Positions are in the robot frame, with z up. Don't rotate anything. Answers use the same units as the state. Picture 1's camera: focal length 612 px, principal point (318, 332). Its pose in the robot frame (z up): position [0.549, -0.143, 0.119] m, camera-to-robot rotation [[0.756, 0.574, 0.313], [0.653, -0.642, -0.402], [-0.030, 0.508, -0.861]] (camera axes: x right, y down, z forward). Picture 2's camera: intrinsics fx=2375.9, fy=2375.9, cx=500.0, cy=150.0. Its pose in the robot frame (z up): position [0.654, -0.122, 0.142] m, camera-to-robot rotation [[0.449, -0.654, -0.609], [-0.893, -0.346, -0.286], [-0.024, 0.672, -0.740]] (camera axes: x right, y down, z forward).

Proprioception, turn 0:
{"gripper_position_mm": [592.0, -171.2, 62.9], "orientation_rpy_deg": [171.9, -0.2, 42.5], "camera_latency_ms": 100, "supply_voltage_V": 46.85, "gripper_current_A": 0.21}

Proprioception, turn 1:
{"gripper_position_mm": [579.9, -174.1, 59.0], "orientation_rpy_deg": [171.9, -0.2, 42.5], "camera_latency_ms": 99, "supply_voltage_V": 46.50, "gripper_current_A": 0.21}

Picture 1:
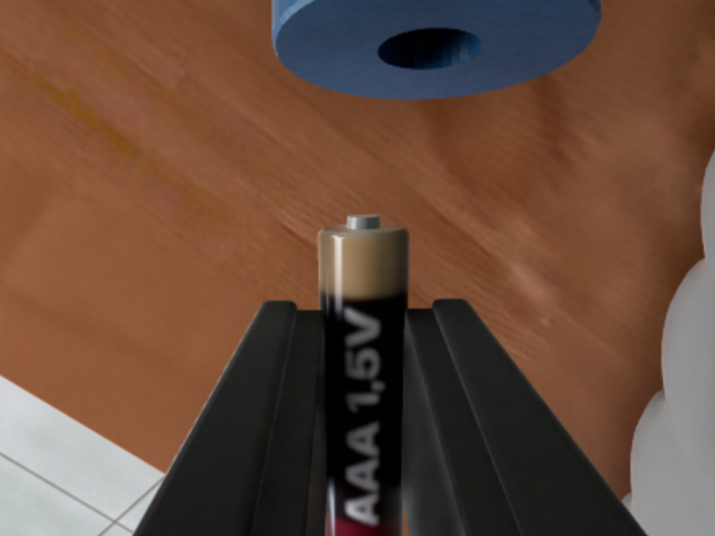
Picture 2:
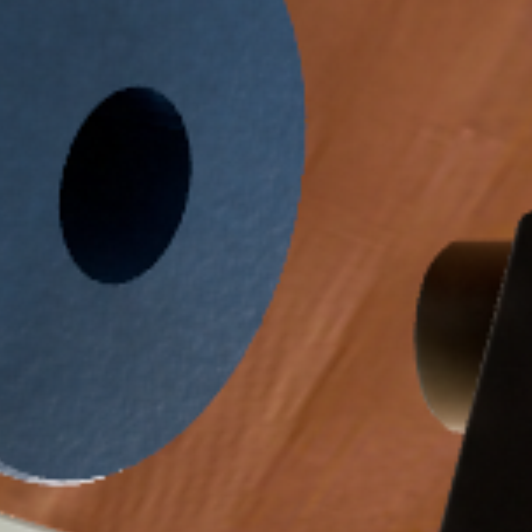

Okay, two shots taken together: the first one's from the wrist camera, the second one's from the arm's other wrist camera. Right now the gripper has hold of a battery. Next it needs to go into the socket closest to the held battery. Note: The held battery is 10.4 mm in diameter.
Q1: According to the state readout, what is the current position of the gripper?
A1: [579.9, -174.1, 59.0]
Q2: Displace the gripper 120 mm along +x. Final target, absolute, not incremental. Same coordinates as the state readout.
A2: [699.9, -174.1, 59.0]
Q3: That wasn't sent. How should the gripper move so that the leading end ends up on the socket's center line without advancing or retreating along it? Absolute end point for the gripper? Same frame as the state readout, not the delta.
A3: [585.3, -169.5, 58.8]
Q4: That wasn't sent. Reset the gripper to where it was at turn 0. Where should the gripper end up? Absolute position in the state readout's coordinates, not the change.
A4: [592.0, -171.2, 62.9]
